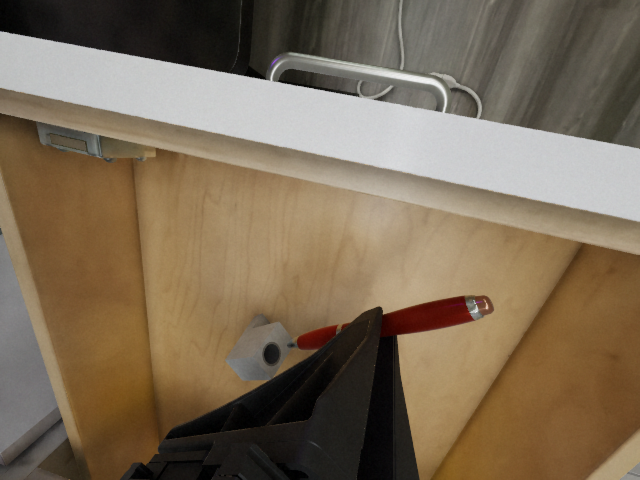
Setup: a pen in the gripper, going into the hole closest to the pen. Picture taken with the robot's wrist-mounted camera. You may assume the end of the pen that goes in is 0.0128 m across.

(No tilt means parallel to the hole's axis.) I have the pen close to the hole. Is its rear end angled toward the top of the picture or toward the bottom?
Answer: Top
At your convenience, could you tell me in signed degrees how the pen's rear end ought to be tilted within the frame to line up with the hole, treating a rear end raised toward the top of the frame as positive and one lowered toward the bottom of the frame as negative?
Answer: -1.6°
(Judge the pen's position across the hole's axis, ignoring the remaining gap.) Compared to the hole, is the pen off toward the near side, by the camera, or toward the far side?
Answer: Toward the far side, 9 mm.
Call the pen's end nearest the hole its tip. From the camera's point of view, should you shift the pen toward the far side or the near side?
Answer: The near side
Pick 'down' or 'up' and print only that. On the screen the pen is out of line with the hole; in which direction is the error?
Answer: up
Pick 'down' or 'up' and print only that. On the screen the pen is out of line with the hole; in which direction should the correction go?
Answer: down
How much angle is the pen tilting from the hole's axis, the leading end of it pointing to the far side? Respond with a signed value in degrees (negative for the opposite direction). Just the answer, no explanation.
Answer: -0.3
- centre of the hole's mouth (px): (271, 353)
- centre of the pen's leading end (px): (288, 345)
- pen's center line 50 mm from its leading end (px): (339, 335)
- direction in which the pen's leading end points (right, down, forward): [-0.71, 0.38, 0.59]
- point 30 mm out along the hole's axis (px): (298, 350)
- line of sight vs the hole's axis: 35.2 degrees
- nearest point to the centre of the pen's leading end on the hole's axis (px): (279, 352)
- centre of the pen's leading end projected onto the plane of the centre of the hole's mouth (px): (281, 346)
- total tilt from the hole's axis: 1.6 degrees
